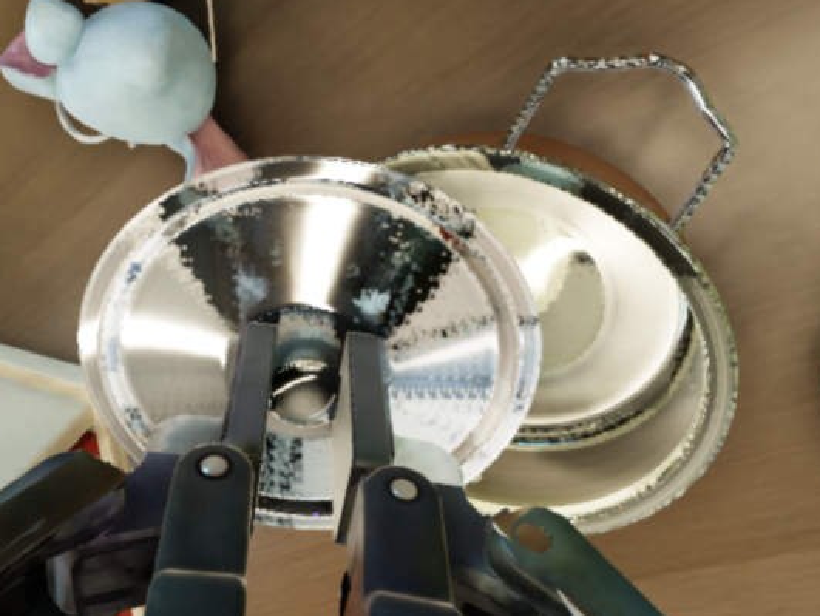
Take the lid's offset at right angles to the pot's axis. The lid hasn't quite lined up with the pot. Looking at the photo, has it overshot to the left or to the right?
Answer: It has overshot to the left.
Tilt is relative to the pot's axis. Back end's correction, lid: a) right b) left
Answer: b
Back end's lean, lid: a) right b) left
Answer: a
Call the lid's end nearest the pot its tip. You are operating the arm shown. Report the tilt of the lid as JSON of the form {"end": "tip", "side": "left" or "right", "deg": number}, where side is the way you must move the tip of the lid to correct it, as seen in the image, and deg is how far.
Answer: {"end": "tip", "side": "right", "deg": 20.5}
